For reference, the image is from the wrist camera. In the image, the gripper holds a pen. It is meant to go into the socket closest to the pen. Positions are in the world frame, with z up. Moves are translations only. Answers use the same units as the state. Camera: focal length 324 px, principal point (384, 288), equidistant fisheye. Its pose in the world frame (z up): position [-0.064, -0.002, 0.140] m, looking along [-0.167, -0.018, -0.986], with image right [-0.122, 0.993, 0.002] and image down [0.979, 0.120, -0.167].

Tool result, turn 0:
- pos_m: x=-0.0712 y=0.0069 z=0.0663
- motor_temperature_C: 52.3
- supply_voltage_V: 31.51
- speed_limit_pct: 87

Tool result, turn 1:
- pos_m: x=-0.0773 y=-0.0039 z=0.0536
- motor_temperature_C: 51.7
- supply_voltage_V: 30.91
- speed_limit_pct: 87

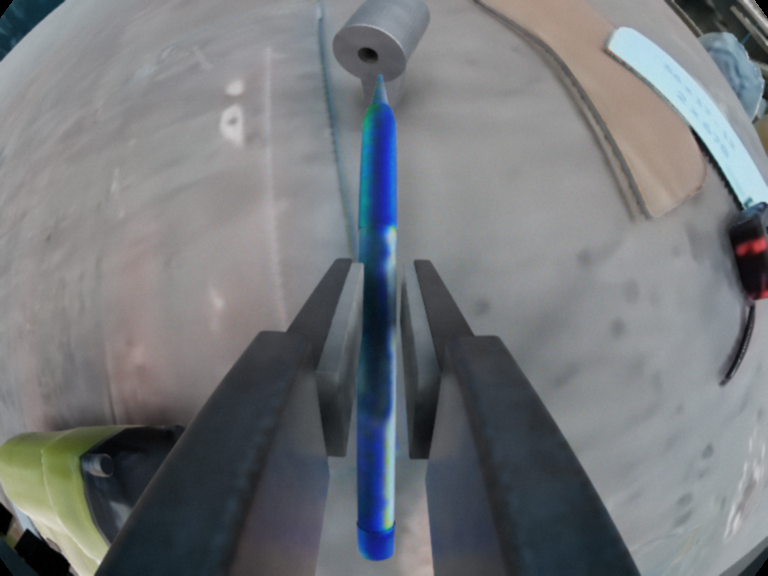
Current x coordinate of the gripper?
-0.0773
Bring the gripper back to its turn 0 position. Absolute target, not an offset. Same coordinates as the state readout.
x=-0.0712 y=0.0069 z=0.0663
